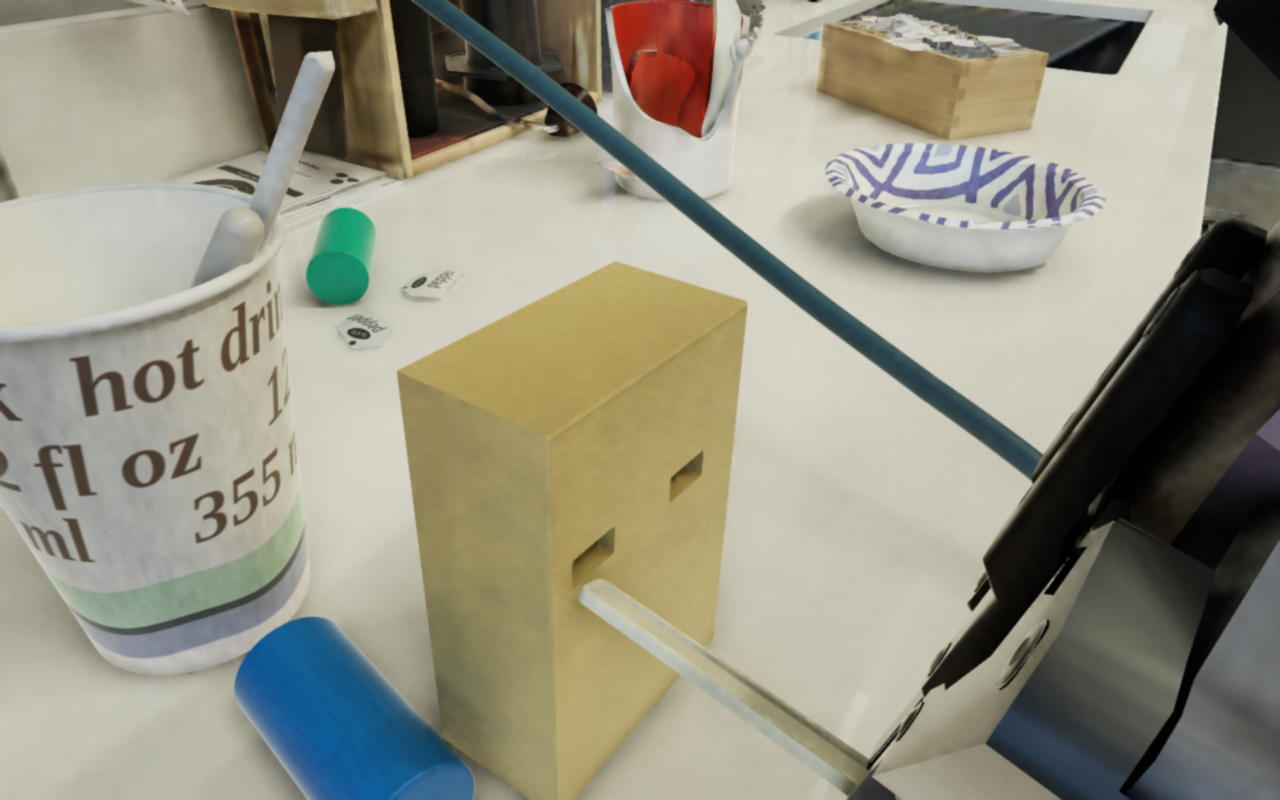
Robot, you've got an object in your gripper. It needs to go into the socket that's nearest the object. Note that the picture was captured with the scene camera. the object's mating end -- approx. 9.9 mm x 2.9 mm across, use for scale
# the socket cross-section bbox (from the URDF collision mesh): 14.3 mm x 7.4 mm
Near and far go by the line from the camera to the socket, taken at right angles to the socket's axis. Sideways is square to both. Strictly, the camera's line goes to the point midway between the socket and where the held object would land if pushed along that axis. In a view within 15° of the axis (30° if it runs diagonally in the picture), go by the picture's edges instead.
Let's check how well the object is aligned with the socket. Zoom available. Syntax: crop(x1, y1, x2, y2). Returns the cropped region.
crop(470, 520, 680, 730)
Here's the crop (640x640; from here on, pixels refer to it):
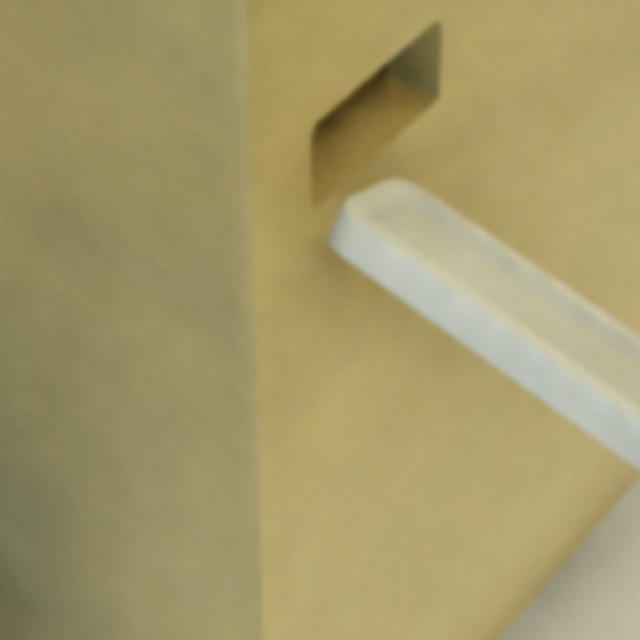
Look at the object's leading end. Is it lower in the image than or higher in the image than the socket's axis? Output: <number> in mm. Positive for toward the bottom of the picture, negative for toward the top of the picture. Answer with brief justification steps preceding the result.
Leading end at (360, 205), socket at (377, 112)
Gap along the axis ≈ 2.0 mm
Pushed straight in, it lands at (337, 193)
Its miss has a component of 90.3 px toward the bottom of the picture
Scale that way ≈ 15.12 px/mm
Offset = 90.3 / 15.12 = 6.0 mm
Final answer: 6.0
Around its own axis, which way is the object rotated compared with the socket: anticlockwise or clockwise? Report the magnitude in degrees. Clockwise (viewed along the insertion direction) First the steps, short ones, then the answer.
Across its leading end, its midline runs from (352, 223) to (369, 187)
Matched to the socket, that would run from (357, 220) to (363, 191)
So it's rolled about 25° clockwise
Final answer: 25° clockwise
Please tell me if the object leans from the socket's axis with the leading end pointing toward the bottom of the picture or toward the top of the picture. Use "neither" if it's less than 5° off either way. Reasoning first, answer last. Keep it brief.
Leading end at (360, 205)
10 mm back along its center line: (480, 289)
If it were straight, that would be at (482, 270)
The difference has a component of 18.2 px toward the bottom of the picture
At about 15.66 px/mm, that's 18.2 / 15.66 = 1.2 mm
Its tail end leans asin(1.2 / 10) = 7° that way, so its leading end points toward the top of the picture
Final answer: up
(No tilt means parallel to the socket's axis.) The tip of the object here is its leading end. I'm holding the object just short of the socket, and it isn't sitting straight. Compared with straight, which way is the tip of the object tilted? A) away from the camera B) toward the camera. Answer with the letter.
B
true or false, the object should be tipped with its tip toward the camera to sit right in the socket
false
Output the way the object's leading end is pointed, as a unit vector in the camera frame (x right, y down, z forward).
[-0.80, -0.47, 0.37]
